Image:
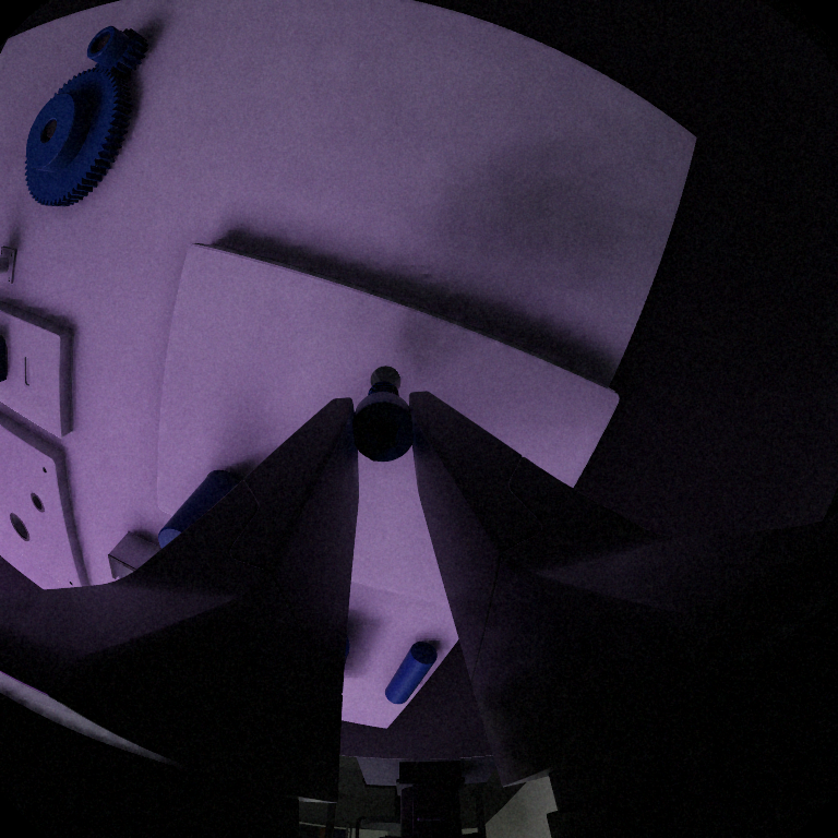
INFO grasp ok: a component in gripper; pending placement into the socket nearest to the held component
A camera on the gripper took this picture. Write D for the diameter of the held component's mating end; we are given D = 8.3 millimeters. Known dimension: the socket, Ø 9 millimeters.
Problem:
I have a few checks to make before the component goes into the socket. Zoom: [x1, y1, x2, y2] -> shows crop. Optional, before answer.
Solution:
[340, 330, 460, 450]
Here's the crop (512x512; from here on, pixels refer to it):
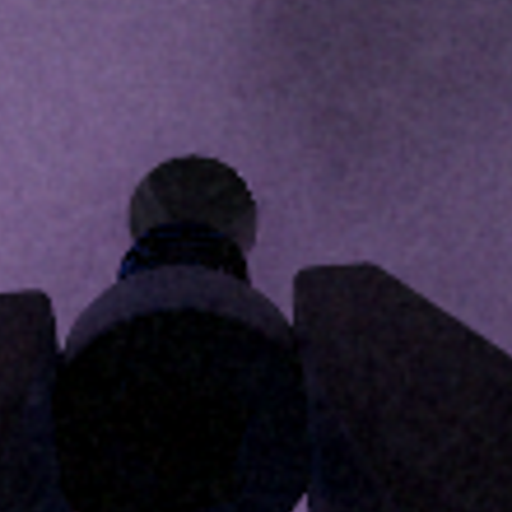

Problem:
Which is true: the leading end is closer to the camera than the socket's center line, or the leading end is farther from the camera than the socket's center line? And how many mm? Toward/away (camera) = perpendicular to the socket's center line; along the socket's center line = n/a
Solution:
farther, 1 mm

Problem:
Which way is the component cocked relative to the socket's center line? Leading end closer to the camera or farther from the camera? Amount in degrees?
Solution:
farther, 3°

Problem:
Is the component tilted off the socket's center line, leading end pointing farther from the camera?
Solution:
yes

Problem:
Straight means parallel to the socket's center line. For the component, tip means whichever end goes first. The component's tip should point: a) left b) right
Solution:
b

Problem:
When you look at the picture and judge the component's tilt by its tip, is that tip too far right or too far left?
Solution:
The tip is too far left.
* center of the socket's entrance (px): (193, 219)
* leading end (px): (184, 282)
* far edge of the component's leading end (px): (169, 344)
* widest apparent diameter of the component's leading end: 133 px
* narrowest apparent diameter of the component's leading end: 127 px
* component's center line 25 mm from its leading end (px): (176, 413)
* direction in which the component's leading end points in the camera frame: [-0.07, -0.31, 0.95]
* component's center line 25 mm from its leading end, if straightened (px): (148, 435)
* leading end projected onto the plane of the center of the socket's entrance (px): (197, 227)
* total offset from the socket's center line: 1 mm
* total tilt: 4°
